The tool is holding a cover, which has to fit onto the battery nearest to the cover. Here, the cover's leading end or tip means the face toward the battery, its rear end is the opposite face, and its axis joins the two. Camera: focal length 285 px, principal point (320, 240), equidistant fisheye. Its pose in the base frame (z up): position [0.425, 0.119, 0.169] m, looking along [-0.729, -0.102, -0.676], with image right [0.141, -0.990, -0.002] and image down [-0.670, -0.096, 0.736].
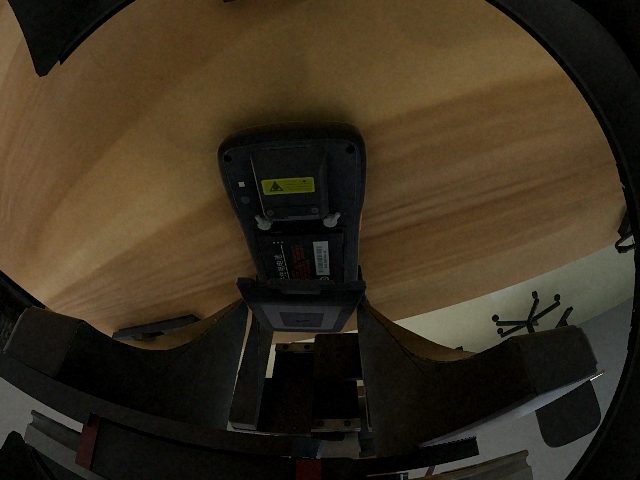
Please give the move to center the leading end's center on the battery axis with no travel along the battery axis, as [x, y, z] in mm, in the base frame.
[-5.2, -1.0, 0.0]

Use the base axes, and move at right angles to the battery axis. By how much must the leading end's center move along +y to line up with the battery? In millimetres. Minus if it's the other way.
-1.0

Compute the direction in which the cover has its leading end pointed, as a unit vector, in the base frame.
[0.24, 0.03, -0.97]

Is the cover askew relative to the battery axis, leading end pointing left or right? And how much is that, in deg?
left, 1 degree

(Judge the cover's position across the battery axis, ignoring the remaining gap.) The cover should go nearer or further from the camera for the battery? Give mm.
Further, 5.3 mm.

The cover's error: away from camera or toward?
Toward the camera.

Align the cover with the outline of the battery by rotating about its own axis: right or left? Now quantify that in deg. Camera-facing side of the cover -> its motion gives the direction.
left, 6 degrees

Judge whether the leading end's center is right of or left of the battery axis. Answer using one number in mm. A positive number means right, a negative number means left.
-0.6

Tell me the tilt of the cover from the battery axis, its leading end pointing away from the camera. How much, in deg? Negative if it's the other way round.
-14

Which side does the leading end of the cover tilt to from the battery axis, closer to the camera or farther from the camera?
closer

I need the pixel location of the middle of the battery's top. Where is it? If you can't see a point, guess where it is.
(304, 274)

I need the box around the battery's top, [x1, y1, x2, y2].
[255, 233, 342, 302]

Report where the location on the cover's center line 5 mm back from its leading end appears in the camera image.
(302, 314)

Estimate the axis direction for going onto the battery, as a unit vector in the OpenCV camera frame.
[0.00, -0.74, 0.68]

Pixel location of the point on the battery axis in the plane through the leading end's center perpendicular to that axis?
(303, 310)

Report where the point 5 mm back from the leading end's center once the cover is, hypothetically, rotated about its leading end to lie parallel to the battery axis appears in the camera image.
(302, 313)

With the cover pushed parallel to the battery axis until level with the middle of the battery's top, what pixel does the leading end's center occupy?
(304, 269)
